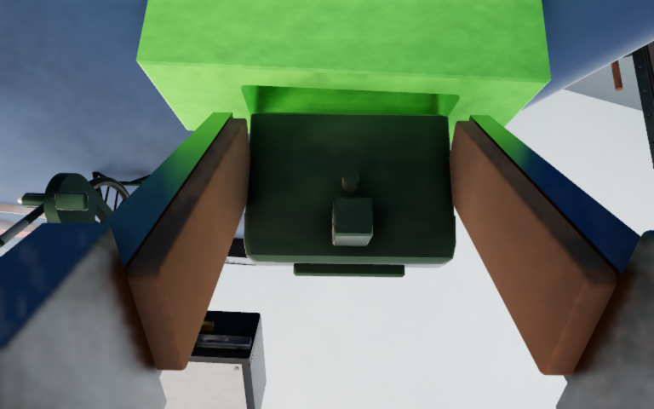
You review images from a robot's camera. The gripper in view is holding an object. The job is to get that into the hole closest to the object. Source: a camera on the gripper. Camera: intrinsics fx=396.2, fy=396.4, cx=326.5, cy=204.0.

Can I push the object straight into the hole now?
Yes. It's lined up and straight, so guide it straight in.
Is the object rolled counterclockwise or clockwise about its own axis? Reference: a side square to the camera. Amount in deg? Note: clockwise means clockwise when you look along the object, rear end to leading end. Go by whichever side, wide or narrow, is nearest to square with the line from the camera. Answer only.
clockwise, 3°
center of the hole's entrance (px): x=348, y=110
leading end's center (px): x=347, y=126
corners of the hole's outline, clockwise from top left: x=239, y=84, x=462, y=94, x=438, y=132, x=253, y=123
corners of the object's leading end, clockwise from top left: x=249, y=110, x=449, y=113, x=433, y=141, x=259, y=138
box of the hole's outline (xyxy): [239, 84, 462, 132]
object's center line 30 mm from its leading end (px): x=348, y=258
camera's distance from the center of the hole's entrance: 9.4 cm
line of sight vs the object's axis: 62°
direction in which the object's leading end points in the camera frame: [0.01, -0.96, 0.29]
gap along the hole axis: 4.0 mm
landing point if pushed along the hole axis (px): x=348, y=111
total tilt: 2°
